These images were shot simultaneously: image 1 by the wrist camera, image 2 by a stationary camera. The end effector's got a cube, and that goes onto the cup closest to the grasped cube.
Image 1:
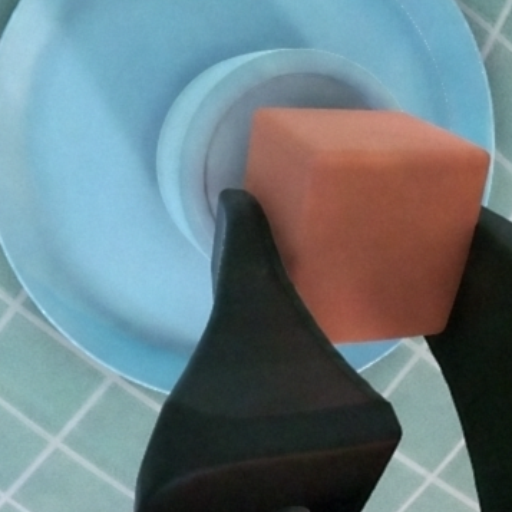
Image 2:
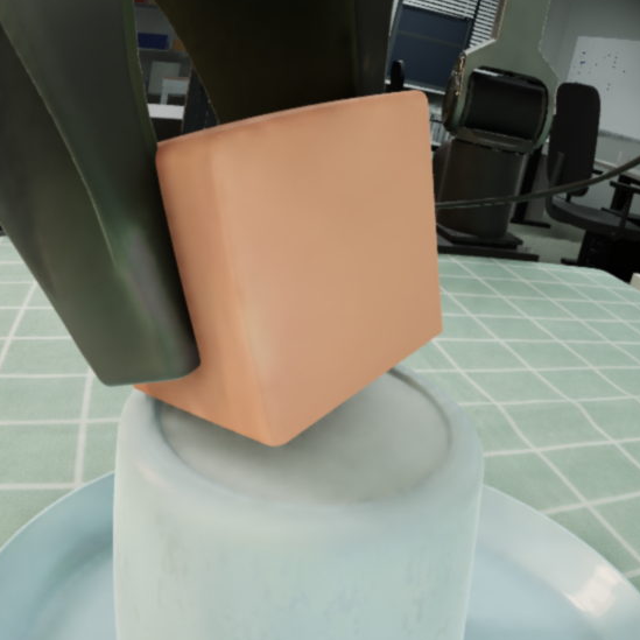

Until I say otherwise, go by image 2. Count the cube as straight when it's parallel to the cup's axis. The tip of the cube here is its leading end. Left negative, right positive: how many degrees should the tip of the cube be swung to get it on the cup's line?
-17°
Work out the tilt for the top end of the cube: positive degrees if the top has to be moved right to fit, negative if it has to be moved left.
+17°
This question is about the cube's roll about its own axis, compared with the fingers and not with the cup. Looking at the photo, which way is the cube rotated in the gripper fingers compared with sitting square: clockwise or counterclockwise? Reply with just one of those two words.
clockwise
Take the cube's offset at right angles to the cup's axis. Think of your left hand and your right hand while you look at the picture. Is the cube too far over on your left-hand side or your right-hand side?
It's too far over on the left-hand side.
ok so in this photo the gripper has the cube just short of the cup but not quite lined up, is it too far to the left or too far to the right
too far to the left
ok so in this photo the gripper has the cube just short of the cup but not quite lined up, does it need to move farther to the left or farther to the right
farther to the right
